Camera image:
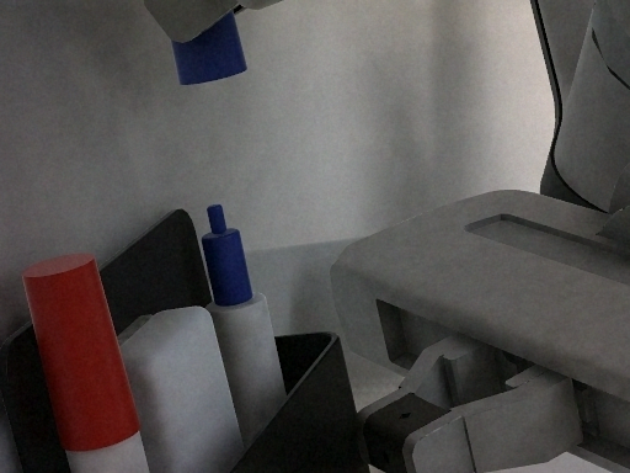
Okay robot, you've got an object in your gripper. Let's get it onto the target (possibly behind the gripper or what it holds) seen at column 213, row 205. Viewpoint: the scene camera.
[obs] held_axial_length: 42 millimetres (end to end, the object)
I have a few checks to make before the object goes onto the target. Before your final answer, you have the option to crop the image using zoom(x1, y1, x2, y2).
zoom(130, 30, 370, 270)
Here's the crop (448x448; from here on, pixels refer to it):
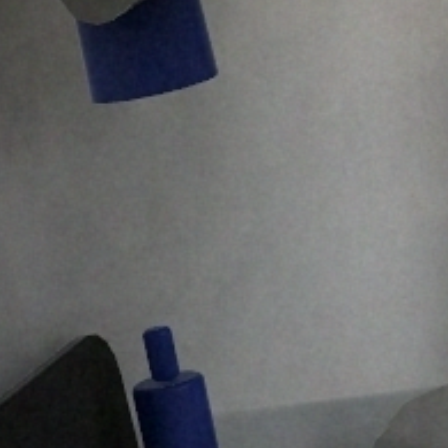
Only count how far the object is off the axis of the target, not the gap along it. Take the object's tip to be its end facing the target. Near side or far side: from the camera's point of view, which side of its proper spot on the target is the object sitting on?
Near side
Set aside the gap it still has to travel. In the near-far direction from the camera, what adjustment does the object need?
Move it farther from the camera.
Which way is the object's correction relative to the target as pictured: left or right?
Left
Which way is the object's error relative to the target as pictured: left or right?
Right
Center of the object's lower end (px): x=154, y=86
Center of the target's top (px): x=155, y=327
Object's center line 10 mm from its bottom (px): x=139, y=19
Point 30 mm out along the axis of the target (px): x=109, y=132
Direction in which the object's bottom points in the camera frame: [0.21, 0.95, 0.22]
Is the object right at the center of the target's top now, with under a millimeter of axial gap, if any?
No
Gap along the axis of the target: 0.0355 m
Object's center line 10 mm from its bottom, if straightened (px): x=139, y=19
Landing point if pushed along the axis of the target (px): x=209, y=319
